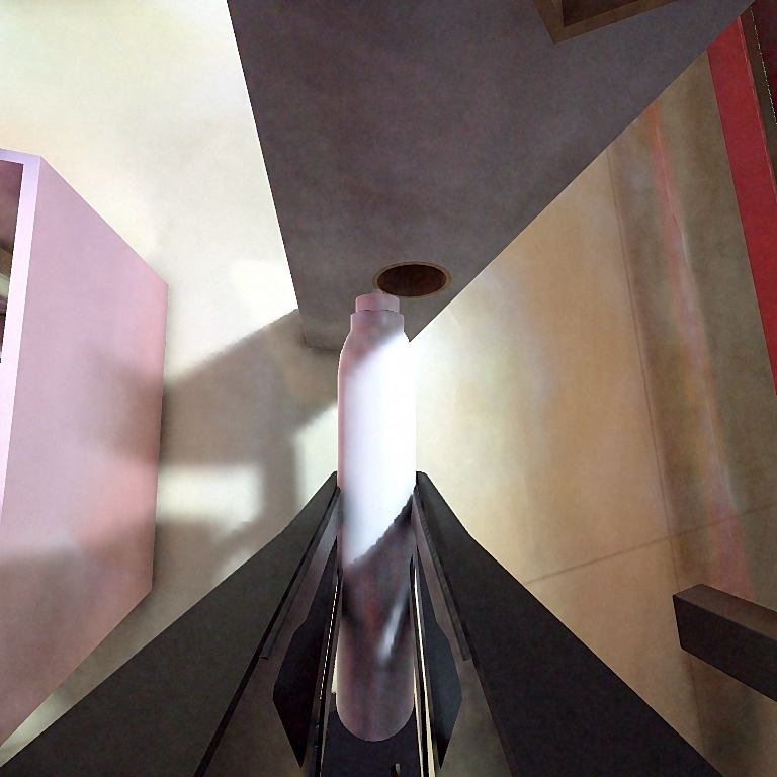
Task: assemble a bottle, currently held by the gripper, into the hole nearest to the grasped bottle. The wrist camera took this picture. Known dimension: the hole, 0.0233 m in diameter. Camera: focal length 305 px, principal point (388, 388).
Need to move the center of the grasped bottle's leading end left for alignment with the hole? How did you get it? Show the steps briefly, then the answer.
Leading end at (377, 289), hole at (411, 282)
Gap along the axis ≈ 7.9 mm
Pushed straight in, it lands at (377, 264)
Its miss has a component of 33.8 px left
Scale that way ≈ 3.15 px/mm
Offset = 33.8 / 3.15 = 10.7 mm
So: No
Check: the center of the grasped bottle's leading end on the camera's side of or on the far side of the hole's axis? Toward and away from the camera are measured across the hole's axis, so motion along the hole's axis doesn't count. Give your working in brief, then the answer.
Leading end at (377, 289), hole at (411, 282)
Gap along the axis ≈ 7.9 mm
Pushed straight in, it lands at (377, 264)
Its miss has a component of 18.8 px towards the camera
Scale that way ≈ 1.56 px/mm
Offset = 18.8 / 1.56 = 12.1 mm
So: Camera's side
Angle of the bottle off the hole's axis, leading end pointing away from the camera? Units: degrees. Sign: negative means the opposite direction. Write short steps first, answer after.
Leading end at (377, 289)
50 mm back along its center line: (376, 458)
If it were straight, that would be at (377, 462)
The difference has a component of 2.9 px away from the camera
At about 0.46 px/mm, that's 2.9 / 0.46 = 6.3 mm
Its back end leans asin(6.3 / 50) = 7° that way, so its leading end points towards the camera
So: -7
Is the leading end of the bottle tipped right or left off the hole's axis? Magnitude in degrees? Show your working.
Leading end at (377, 289)
50 mm back along its center line: (376, 458)
If it were straight, that would be at (377, 462)
The difference has a component of 1.8 px left
At about 3.5 px/mm, that's 1.8 / 3.5 = 0.5 mm
Its back end leans asin(0.5 / 50) = 1° that way, so its leading end points right
So: 1° right
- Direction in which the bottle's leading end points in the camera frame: [0.01, -1.00, -0.01]
